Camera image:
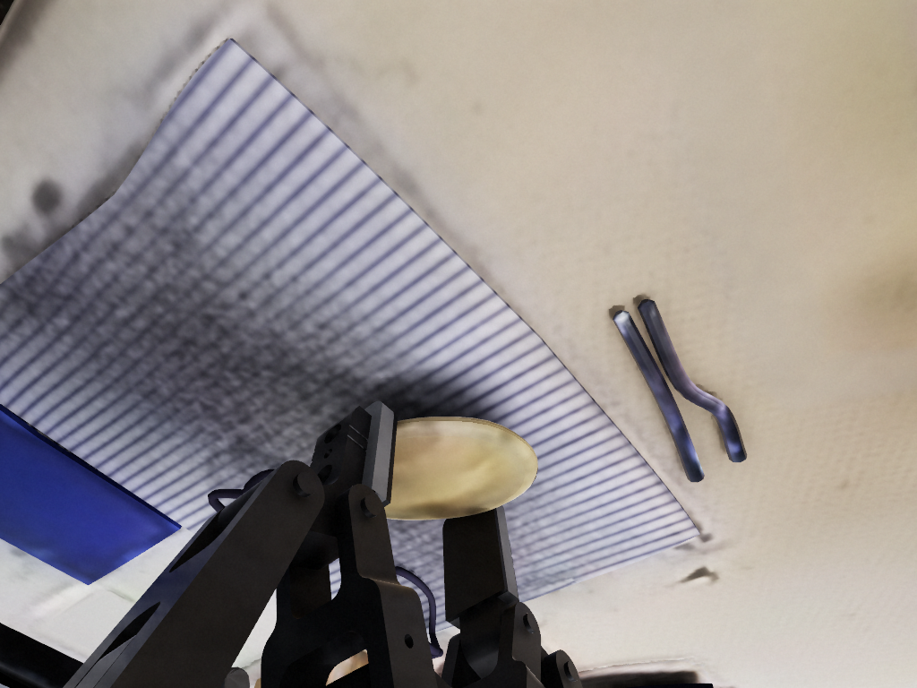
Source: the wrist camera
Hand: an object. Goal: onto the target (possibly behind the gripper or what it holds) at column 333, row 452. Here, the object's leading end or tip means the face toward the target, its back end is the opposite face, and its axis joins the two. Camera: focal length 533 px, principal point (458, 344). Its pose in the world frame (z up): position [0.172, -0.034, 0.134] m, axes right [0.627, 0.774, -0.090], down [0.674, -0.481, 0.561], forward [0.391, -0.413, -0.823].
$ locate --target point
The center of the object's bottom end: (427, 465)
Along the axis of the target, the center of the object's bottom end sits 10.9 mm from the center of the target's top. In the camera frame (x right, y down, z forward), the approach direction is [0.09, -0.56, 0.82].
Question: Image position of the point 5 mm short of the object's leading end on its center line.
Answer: (423, 478)

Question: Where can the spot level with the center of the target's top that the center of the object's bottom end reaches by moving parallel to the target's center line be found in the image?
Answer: (431, 441)

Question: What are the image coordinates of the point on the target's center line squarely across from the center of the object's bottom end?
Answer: (324, 475)

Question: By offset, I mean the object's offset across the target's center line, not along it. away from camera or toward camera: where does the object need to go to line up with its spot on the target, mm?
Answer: away from camera, 17.8 mm

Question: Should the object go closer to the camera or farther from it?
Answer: Farther

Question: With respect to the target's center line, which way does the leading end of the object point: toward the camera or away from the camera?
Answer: toward

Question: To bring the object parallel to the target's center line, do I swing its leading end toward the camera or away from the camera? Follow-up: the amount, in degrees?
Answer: 9.0 degrees away

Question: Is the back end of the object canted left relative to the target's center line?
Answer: yes

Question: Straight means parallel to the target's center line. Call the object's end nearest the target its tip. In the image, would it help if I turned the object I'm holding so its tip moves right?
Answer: No

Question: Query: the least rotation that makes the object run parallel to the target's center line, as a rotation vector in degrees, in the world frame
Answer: [-9, -3, 0]

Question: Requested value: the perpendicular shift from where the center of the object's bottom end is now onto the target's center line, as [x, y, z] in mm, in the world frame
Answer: [-16.0, -32.9, 0.0]

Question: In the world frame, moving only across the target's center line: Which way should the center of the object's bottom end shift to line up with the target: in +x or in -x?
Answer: -x

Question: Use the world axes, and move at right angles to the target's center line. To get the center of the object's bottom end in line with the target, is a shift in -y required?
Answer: yes

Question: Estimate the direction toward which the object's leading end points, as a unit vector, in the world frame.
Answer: [-0.05, 0.16, -0.99]

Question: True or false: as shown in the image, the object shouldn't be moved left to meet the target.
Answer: False
